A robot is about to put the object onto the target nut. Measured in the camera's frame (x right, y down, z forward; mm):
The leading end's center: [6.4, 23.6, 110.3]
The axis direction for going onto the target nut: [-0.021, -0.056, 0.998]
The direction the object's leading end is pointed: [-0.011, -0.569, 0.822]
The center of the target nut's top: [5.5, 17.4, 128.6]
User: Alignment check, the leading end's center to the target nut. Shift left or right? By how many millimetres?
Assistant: 1 mm left
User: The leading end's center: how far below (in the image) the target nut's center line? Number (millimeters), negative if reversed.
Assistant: 5
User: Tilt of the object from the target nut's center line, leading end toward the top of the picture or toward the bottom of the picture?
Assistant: up
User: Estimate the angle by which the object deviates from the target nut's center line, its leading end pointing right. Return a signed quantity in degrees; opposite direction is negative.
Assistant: 0
